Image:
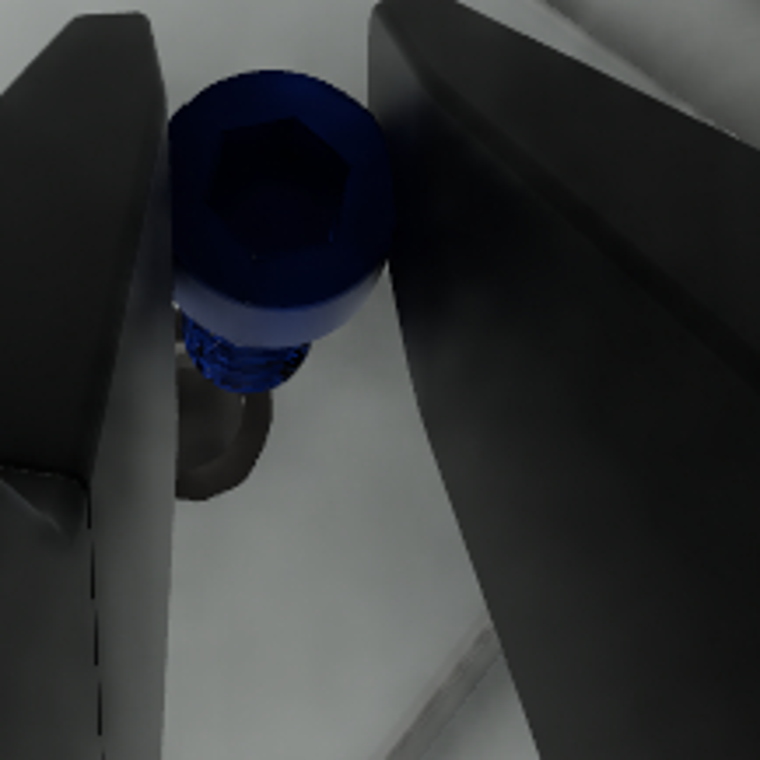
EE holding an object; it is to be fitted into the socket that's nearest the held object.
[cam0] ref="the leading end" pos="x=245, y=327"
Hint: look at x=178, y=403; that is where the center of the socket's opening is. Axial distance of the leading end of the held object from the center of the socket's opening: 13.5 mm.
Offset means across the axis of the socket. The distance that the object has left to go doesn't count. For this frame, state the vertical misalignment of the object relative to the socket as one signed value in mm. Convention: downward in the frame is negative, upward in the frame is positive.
+1.9 mm
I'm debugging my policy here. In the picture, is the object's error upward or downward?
Upward
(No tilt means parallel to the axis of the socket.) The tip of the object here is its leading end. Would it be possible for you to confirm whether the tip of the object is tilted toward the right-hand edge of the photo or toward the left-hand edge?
It is tilted toward the left-hand edge.
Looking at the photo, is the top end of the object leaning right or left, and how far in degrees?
Right, 5°
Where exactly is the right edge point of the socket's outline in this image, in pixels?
x=244, y=402
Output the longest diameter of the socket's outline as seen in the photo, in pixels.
132 px
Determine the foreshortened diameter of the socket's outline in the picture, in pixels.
128 px
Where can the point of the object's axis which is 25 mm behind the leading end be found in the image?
x=272, y=204
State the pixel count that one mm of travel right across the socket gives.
14.7
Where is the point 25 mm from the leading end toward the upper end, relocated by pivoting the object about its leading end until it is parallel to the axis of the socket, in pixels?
x=229, y=215
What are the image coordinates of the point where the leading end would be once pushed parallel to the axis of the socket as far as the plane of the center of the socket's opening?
x=252, y=373
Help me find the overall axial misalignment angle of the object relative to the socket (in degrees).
5°
